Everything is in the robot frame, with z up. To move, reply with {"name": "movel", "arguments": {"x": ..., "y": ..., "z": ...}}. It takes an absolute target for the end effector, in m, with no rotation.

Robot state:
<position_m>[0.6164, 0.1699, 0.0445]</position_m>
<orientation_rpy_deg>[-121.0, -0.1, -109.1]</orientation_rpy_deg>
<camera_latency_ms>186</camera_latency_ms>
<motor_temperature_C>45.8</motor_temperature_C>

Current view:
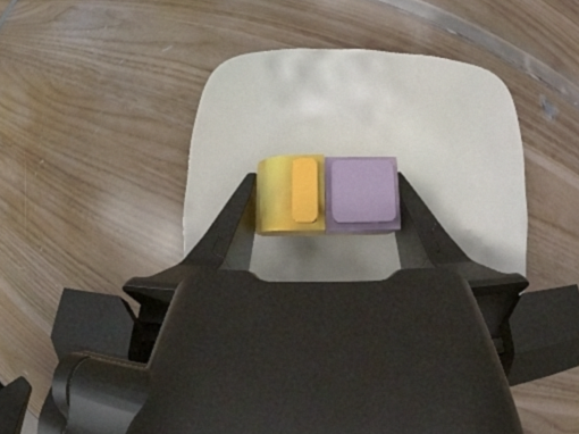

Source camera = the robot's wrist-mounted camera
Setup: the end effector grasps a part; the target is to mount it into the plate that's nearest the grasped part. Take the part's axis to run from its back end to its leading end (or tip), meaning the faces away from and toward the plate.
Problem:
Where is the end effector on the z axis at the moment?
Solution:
0.0445 m
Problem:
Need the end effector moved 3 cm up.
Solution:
{"name": "movel", "arguments": {"x": 0.6164, "y": 0.1699, "z": 0.0745}}
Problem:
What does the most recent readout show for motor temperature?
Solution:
45.8 C
